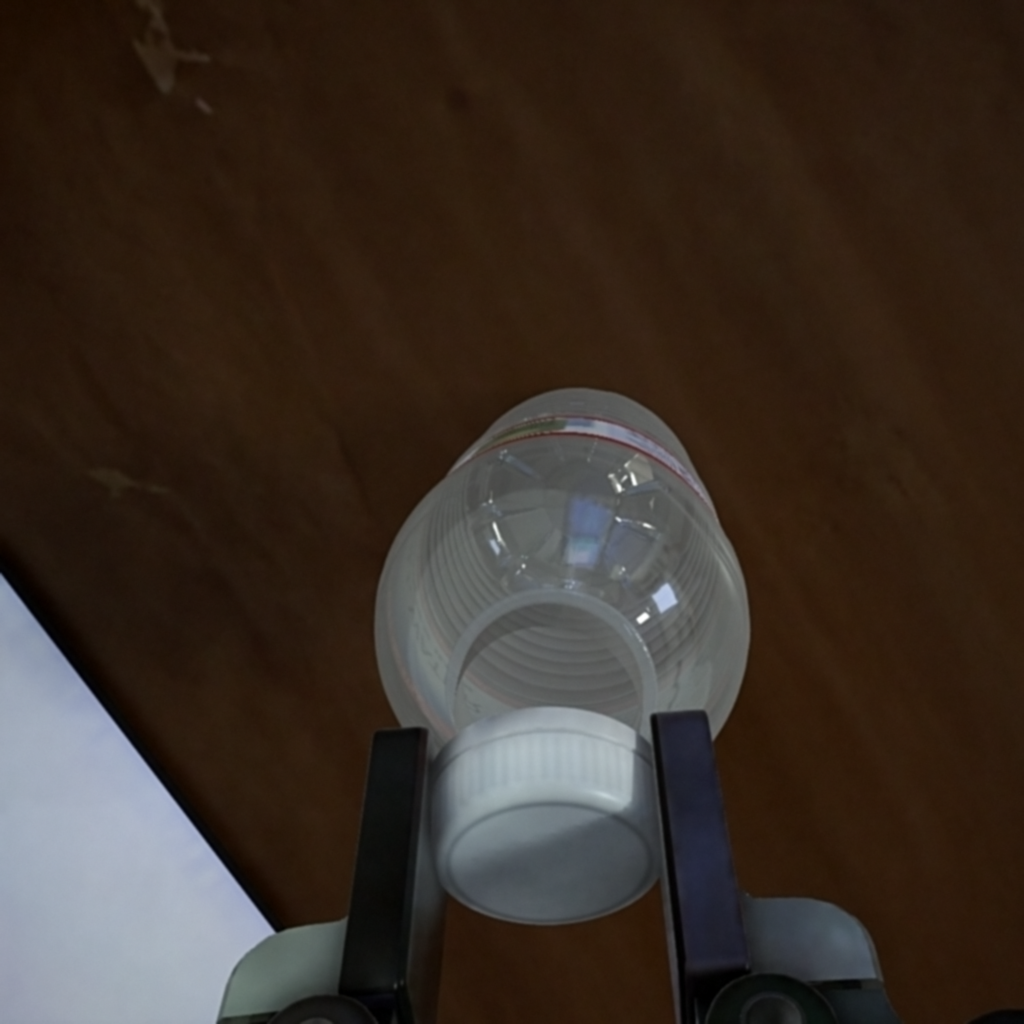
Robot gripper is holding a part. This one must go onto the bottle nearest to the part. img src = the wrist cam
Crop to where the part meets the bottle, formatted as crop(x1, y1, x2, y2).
crop(360, 530, 760, 930)
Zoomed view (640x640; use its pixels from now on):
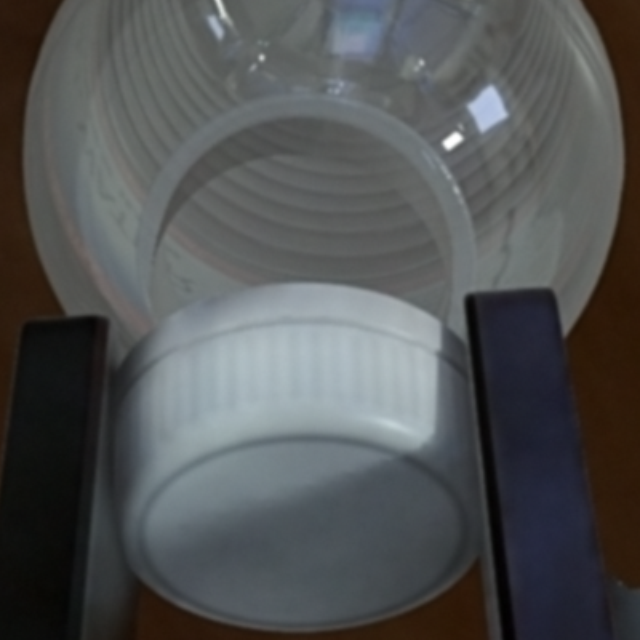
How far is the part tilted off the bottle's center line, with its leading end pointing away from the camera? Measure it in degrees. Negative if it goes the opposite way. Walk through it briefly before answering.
Leading end at (297, 403)
10 mm back along its center line: (301, 515)
If it were straight, that would be at (290, 456)
The difference has a component of 65.6 px farther from the camera
At about 13.06 px/mm, that's 65.6 / 13.06 = 5.0 mm
Its tail end leans asin(5.0 / 10) = 30° that way, so its leading end points closer to the camera
=> -30
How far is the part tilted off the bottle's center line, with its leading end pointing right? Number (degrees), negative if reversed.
-8
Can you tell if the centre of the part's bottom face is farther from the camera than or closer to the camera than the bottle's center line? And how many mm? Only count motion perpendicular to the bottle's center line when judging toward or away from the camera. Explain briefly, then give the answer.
Leading end at (297, 403), bottle at (298, 300)
Gap along the axis ≈ 10.3 mm
Pushed straight on, it lands at (304, 356)
Its miss has a component of 54.6 px farther from the camera
Scale that way ≈ 11.71 px/mm
Offset = 54.6 / 11.71 = 4.7 mm
=> Farther, 4.7 mm
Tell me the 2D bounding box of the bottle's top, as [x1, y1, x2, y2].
[147, 152, 450, 444]
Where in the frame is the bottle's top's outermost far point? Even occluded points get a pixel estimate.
(277, 443)
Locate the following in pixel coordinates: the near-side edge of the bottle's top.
(319, 153)
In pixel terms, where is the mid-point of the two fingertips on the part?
(297, 388)
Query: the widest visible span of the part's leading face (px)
375 px
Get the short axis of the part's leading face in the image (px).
232 px
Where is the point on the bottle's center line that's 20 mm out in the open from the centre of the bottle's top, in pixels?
(284, 391)
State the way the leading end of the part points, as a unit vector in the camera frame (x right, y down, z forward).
[-0.01, -0.65, 0.76]
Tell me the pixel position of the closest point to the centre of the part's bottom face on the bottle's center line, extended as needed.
(291, 344)
